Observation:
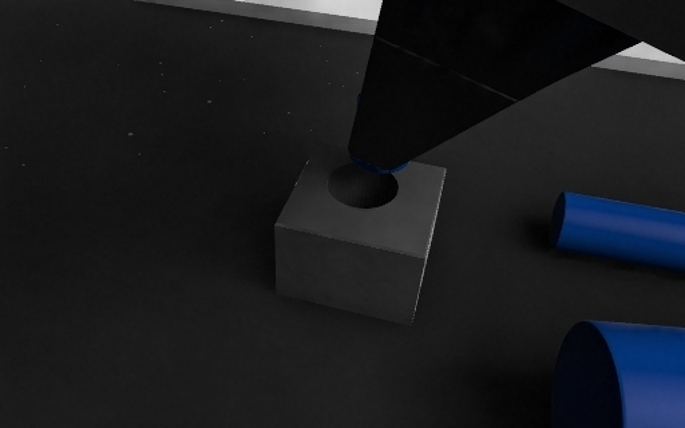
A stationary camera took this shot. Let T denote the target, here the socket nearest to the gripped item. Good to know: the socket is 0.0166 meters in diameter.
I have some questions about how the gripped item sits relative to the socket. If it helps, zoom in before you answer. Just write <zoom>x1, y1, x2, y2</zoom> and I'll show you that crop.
<zoom>290, 80, 480, 270</zoom>
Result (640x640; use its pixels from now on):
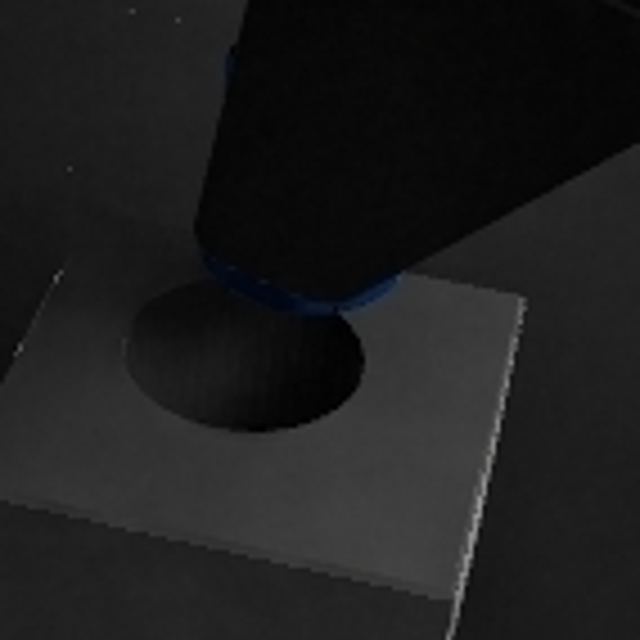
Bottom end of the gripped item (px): (301, 254)
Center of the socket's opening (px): (243, 352)
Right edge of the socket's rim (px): (364, 364)
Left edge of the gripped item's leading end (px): (198, 242)
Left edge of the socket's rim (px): (123, 339)
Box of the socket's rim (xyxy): [122, 278, 364, 431]
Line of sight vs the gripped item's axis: 54 degrees

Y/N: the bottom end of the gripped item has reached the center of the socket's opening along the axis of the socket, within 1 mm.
No
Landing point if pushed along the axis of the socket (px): (296, 295)
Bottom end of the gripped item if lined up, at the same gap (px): (247, 310)

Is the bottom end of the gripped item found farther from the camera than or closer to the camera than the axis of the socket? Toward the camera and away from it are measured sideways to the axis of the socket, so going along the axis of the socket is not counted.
Farther

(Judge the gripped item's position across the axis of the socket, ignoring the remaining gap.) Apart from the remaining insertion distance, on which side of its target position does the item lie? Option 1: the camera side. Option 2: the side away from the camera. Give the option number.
2

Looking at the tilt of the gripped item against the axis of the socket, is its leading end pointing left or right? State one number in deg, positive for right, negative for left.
-1

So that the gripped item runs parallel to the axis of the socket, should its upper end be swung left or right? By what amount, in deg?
Left, 1 degree

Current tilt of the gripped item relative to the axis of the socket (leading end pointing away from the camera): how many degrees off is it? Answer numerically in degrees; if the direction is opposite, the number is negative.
0

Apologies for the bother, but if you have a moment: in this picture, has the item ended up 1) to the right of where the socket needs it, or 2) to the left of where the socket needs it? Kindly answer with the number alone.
1
